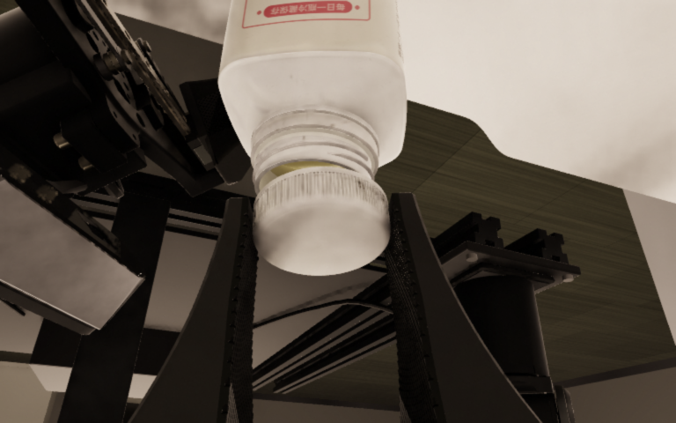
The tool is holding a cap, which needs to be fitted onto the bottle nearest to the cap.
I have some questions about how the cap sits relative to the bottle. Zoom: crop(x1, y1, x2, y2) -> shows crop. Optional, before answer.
crop(150, 40, 430, 320)
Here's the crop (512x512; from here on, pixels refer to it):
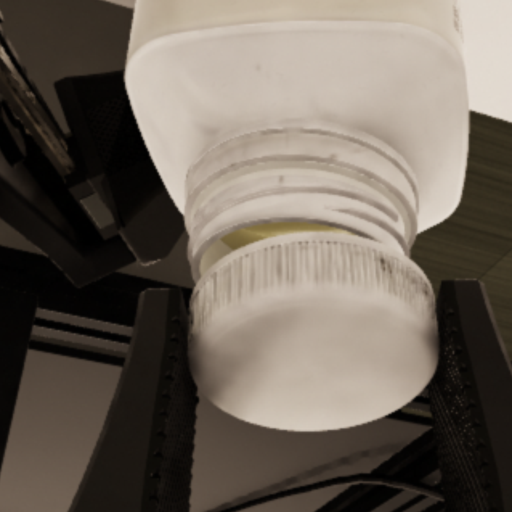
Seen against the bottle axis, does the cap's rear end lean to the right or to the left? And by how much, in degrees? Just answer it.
Right, 4°
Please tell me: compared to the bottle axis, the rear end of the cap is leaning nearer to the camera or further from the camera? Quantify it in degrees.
Nearer, 8°
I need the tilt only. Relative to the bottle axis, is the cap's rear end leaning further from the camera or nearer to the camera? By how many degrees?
Nearer, 8°
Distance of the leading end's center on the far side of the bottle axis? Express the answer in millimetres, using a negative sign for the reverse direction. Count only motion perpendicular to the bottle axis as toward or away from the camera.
0.6
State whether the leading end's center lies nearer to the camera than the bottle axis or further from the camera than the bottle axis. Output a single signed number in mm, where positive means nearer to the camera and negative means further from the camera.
-0.6
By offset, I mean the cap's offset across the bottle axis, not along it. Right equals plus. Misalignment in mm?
2.7 mm
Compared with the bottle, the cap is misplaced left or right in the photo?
Right
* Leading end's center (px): (312, 313)
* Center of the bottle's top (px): (298, 279)
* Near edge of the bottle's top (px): (300, 217)
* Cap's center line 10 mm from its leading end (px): (315, 364)
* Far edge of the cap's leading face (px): (309, 379)
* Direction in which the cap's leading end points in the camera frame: [-0.06, -0.80, 0.60]
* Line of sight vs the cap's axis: 53°
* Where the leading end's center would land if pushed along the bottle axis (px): (314, 282)
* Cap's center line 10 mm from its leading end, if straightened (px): (310, 368)
